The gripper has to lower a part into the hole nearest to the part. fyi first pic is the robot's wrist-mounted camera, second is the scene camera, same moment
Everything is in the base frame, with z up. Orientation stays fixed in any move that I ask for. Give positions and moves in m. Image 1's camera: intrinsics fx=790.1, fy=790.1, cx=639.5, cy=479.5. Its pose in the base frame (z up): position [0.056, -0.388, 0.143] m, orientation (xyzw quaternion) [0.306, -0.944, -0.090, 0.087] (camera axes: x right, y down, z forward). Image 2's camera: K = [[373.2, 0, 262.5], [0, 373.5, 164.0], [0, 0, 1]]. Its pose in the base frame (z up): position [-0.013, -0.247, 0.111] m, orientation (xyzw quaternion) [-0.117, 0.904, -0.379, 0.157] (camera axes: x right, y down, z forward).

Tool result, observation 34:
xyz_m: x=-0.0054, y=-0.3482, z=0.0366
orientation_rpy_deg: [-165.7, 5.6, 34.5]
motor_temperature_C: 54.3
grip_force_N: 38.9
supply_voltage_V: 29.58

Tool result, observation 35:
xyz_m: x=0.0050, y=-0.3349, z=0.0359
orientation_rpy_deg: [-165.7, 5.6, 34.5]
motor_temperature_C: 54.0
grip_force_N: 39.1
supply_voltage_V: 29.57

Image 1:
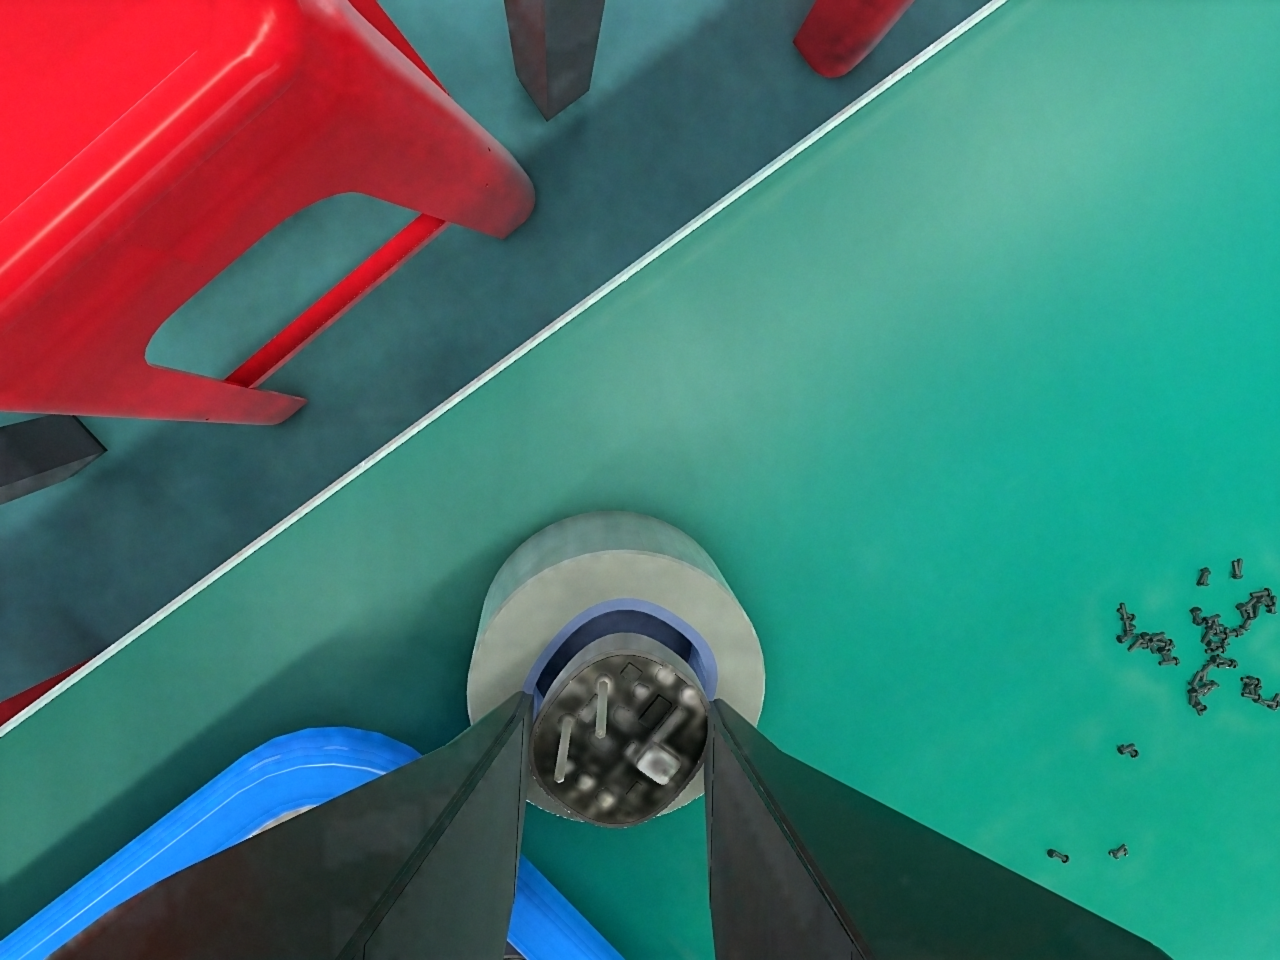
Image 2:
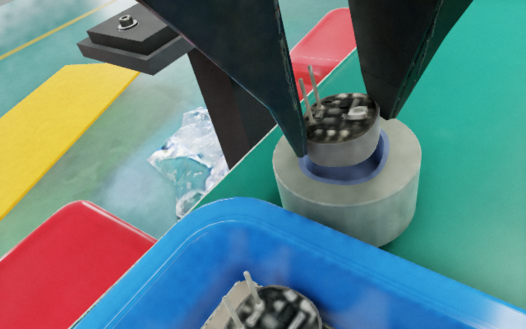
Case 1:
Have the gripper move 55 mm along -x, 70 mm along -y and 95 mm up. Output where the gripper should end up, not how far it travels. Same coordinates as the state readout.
x=-0.0500, y=-0.4049, z=0.1309
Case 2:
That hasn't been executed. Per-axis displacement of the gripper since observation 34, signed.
x=0.0104, y=0.0133, z=-0.0007
